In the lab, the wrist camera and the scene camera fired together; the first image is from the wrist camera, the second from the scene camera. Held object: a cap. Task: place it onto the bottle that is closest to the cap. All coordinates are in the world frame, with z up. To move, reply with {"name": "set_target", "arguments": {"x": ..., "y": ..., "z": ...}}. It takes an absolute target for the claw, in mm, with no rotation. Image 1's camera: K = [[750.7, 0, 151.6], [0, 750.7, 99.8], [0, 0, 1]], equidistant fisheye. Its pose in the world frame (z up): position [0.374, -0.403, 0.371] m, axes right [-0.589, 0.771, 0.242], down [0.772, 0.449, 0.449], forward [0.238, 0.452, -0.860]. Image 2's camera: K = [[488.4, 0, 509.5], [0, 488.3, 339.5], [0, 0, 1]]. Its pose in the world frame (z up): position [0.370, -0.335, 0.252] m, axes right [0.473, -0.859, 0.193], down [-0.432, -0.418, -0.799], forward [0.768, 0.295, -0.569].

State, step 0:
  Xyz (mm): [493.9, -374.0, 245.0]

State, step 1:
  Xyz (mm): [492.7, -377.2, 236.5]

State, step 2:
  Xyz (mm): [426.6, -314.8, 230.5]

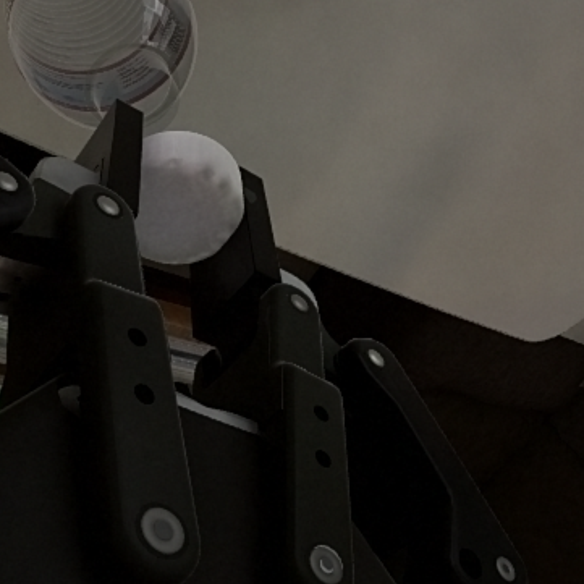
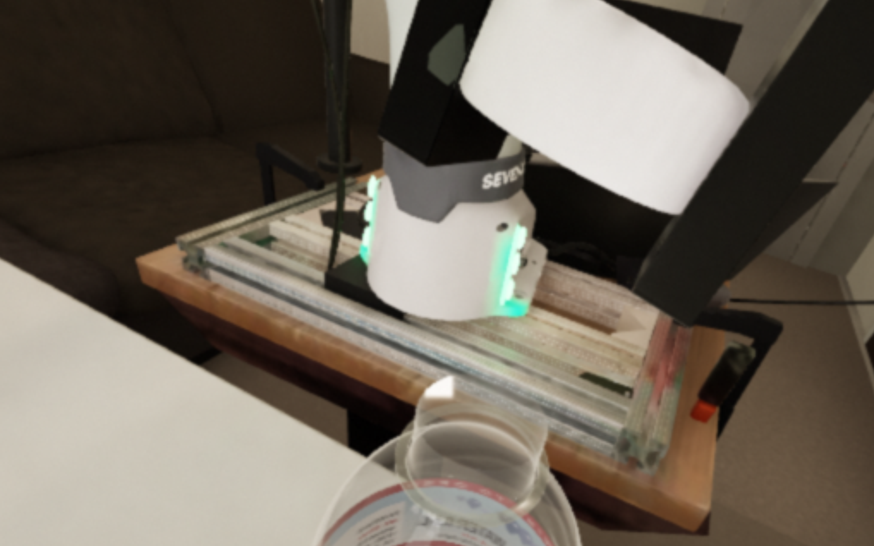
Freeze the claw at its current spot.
{"name": "set_target", "arguments": {"x": 426.6, "y": -314.8, "z": 230.5}}
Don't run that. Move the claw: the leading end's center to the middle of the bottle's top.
{"name": "set_target", "arguments": {"x": 427.9, "y": -310.5, "z": 184.9}}
